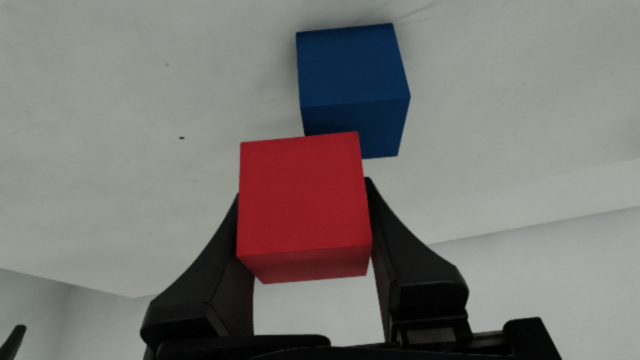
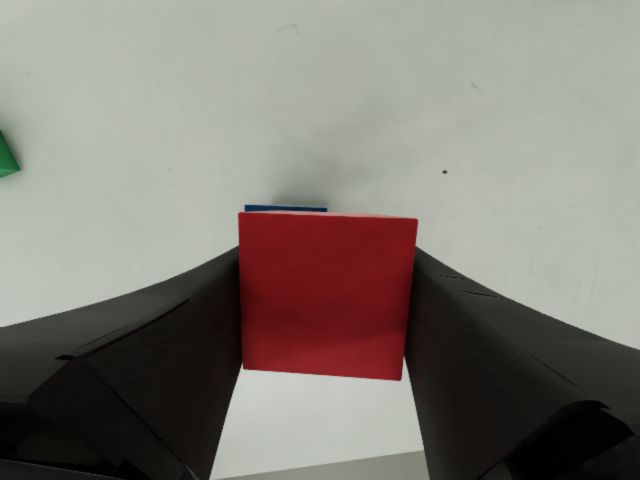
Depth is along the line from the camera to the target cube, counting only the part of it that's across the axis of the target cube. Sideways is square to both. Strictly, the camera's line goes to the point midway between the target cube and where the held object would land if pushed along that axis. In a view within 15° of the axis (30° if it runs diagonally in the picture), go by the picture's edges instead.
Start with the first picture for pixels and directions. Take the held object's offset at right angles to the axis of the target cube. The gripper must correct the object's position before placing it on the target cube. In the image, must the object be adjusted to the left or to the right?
To the right
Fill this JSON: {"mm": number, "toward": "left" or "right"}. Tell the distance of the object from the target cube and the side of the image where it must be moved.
{"mm": 25.9, "toward": "right"}
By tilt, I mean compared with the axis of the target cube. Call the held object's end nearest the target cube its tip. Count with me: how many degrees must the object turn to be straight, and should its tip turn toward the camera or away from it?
2 degrees, away from the camera.
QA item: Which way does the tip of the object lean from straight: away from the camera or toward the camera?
The tip leans 2° toward the camera.
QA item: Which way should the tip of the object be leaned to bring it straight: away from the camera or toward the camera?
The tip should be leaned 2° away from the camera.
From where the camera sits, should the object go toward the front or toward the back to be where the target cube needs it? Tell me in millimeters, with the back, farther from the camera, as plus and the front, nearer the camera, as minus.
+2.2 mm
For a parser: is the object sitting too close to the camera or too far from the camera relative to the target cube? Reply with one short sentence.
It is too close to the camera.
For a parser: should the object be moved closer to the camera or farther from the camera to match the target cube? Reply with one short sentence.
It should be moved farther from the camera.
